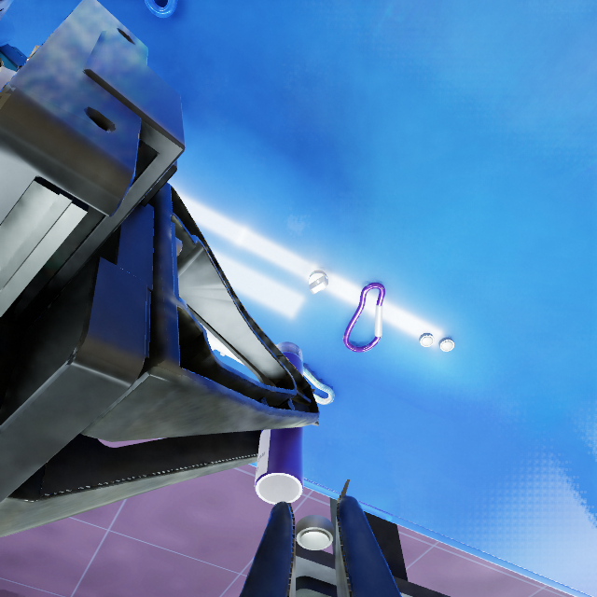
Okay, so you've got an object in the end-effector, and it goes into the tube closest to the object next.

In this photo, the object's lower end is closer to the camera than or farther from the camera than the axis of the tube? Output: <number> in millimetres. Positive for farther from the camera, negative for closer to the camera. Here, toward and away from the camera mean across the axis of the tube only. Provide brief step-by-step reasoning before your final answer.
Leading end at (314, 526), tube at (279, 488)
Gap along the axis ≈ 12.5 mm
Pushed straight in, it lands at (313, 480)
Its miss has a component of 9.5 px closer to the camera
Scale that way ≈ 2.61 px/mm
Offset = 9.5 / 2.61 = 3.6 mm
So: -3.6
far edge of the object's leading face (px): (313, 538)
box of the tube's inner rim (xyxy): [258, 474, 299, 502]
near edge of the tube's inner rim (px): (279, 474)
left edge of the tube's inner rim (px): (258, 488)
